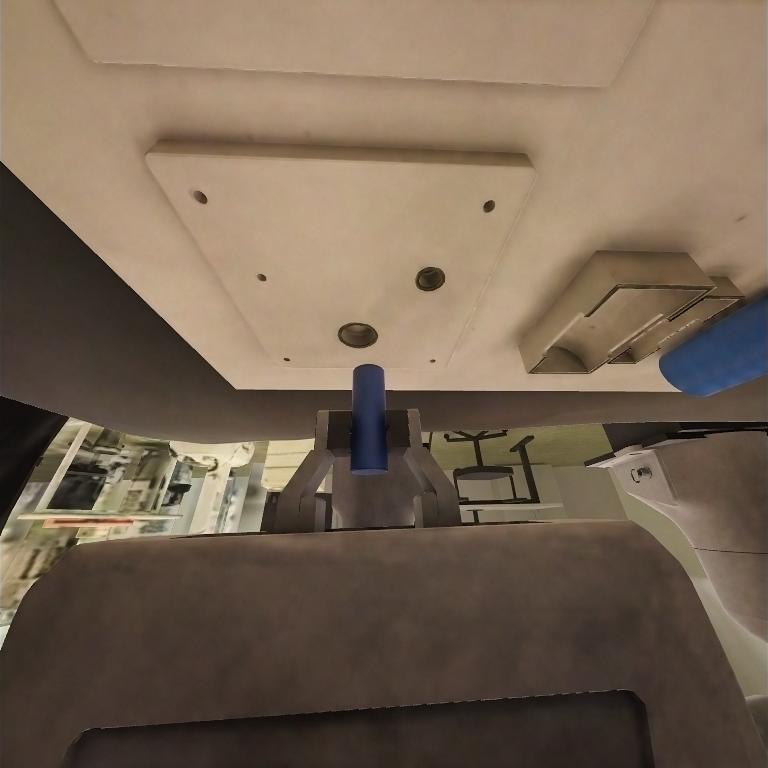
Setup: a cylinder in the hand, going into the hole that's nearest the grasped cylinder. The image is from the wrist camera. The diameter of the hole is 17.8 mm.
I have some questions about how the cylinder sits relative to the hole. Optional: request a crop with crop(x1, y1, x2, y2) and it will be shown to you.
crop(260, 270, 480, 490)
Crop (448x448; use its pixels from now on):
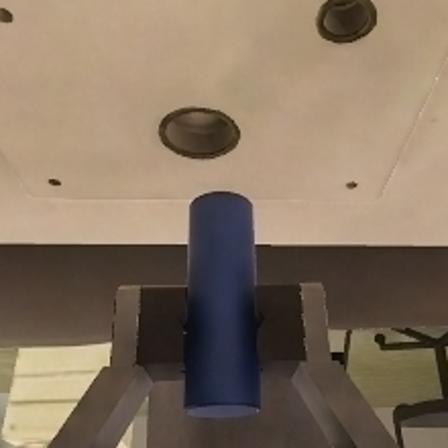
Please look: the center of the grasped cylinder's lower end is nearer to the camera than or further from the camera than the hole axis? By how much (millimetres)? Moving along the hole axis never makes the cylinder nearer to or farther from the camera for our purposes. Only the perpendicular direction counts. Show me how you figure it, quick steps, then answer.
Leading end at (221, 207), hole at (199, 135)
Gap along the axis ≈ 21.0 mm
Pushed straight in, it lands at (222, 139)
Its miss has a component of 3.3 px further from the camera
Scale that way ≈ 2.36 px/mm
Offset = 3.3 / 2.36 = 1.4 mm
So: 1.4 mm further
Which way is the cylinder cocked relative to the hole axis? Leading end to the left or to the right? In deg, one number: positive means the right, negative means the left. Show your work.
Leading end at (221, 207)
30 mm back along its center line: (222, 323)
If it were straight, that would be at (219, 322)
The difference has a component of 3.2 px to the right
At about 4.5 px/mm, that's 3.2 / 4.5 = 0.7 mm
Its tail end leans asin(0.7 / 30) = 1° that way, so its leading end points to the left
So: -1
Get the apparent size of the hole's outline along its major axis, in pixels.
68
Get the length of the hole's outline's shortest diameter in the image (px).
43
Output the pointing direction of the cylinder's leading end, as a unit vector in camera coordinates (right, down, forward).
[-0.04, -0.88, 0.47]
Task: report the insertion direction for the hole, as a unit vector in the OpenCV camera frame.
[-0.01, -0.88, 0.47]
